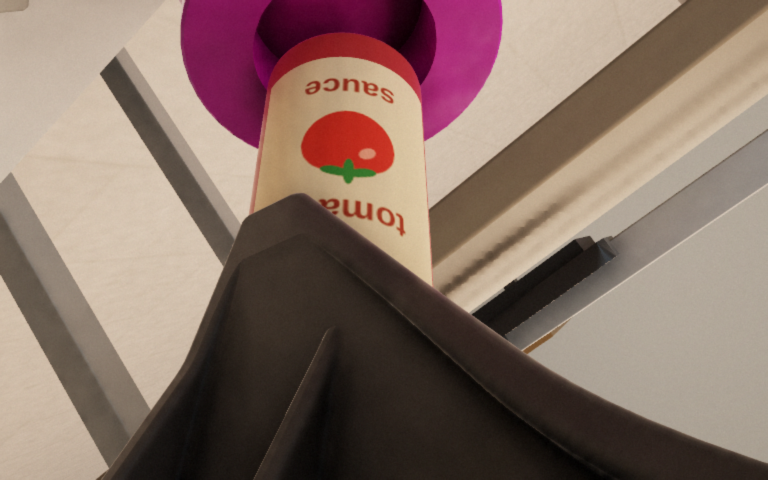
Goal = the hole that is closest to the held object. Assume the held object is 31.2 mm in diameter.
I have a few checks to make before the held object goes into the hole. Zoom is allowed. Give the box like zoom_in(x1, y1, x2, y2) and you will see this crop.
zoom_in(120, 0, 500, 380)
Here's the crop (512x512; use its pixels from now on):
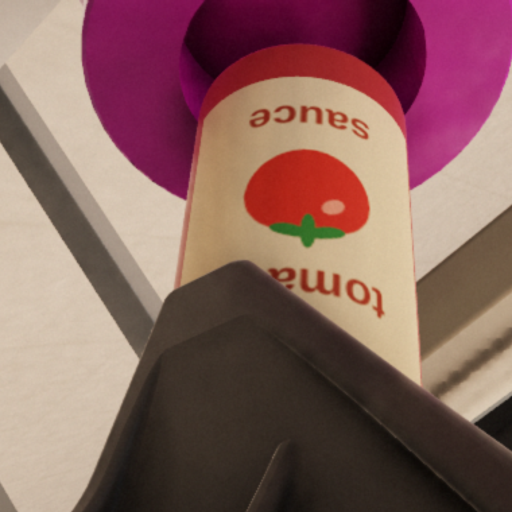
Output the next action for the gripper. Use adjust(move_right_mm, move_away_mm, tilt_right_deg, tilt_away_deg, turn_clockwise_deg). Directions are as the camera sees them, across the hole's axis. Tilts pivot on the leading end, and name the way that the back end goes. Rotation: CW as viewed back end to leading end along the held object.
adjust(1.7, -8.2, 8, 1, 0)
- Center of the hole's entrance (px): [304, 70]
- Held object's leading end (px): [302, 126]
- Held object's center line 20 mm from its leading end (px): [299, 219]
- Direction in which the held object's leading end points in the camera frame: [-0.01, -0.77, 0.63]
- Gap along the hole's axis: 2 mm
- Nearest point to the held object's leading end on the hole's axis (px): [306, 80]
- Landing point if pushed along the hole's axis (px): [301, 116]
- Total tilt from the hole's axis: 8°
